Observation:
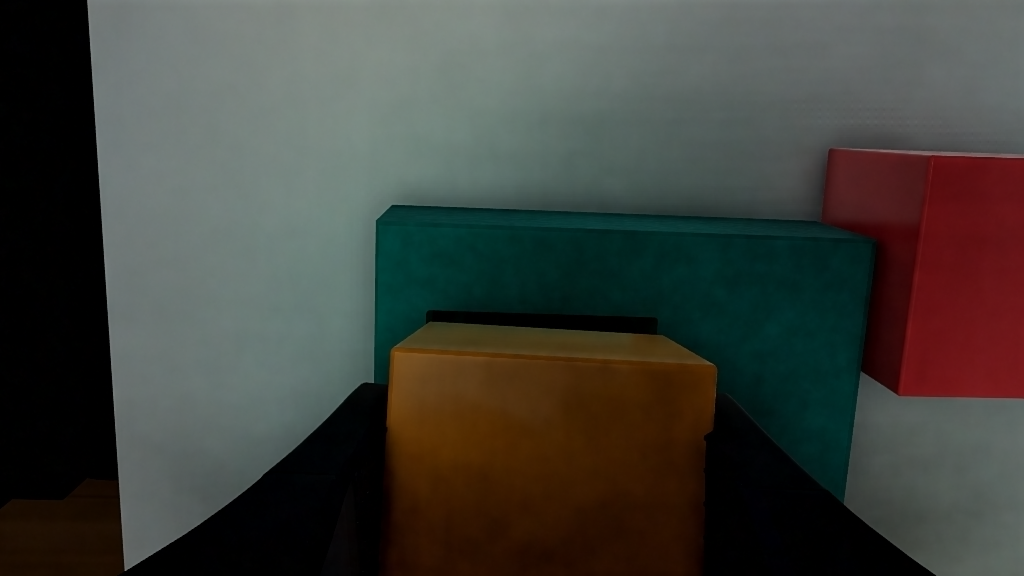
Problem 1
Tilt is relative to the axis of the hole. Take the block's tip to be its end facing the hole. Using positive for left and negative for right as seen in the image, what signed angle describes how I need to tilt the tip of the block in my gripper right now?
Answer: 2°
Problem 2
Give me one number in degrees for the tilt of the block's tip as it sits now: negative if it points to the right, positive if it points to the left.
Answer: -2°
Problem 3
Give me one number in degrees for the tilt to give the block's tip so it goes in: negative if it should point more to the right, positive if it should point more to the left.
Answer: +2°
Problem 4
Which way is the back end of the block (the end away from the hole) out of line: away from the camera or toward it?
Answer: Toward it
